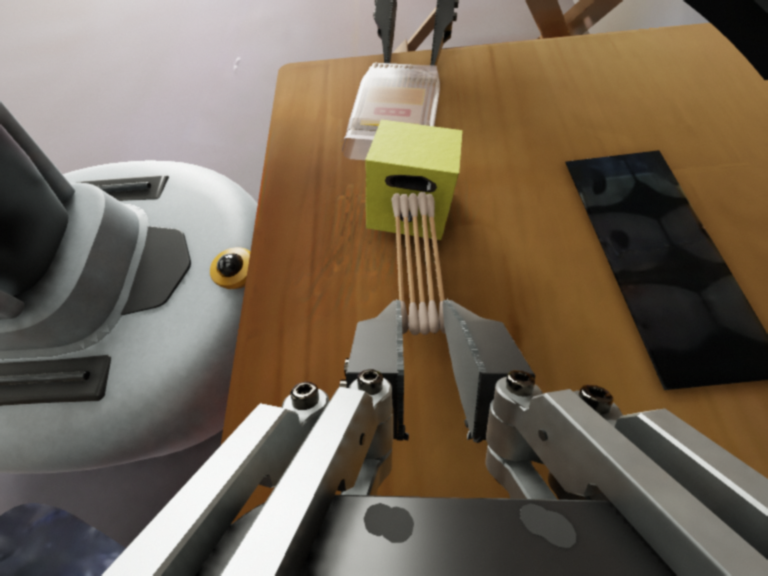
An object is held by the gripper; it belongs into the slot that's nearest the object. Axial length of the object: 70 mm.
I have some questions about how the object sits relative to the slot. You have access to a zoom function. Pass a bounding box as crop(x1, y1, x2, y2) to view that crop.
crop(270, 120, 510, 360)
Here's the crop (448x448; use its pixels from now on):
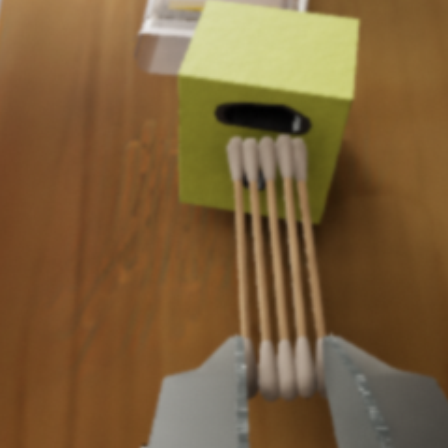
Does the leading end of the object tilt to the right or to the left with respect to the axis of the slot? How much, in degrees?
left, 14°
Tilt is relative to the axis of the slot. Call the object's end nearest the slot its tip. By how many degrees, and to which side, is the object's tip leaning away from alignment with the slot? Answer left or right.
14 degrees, left
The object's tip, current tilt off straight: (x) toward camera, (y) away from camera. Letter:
x
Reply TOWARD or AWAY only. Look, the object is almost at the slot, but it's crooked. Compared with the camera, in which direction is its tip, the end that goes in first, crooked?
TOWARD
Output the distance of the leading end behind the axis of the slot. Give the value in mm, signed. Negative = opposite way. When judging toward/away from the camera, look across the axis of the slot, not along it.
1.2
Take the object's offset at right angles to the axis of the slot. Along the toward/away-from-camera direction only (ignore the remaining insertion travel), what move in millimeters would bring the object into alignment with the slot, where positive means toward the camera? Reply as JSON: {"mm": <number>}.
{"mm": 1.2}
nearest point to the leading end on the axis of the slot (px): [259, 131]
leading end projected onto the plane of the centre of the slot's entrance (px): [269, 121]
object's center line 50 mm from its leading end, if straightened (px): [234, 283]
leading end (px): [265, 136]
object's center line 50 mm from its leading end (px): [280, 314]
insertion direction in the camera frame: [0.18, -0.79, 0.59]
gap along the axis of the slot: 6.6 mm
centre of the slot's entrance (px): [262, 116]
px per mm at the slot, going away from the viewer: 3.3
